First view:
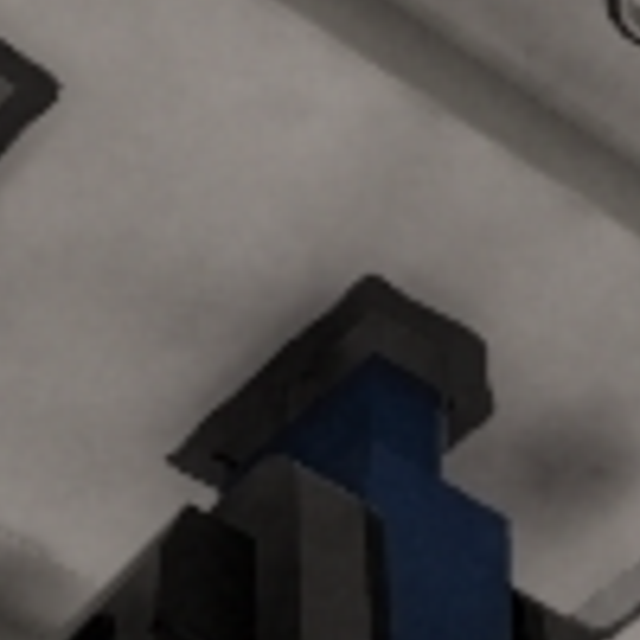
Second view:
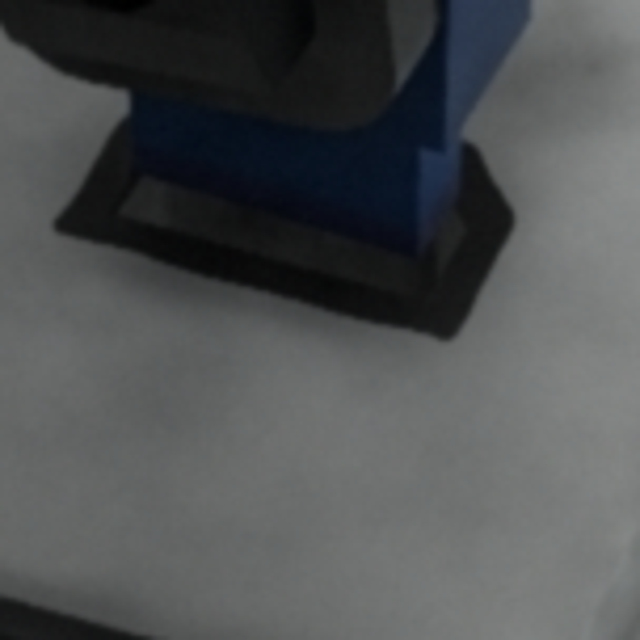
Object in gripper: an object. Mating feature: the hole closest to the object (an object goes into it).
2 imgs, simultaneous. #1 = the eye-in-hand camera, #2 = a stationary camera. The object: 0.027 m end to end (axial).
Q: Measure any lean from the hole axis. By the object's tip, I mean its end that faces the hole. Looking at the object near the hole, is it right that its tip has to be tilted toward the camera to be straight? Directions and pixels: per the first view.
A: No
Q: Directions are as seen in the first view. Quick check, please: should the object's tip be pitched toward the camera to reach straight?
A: No
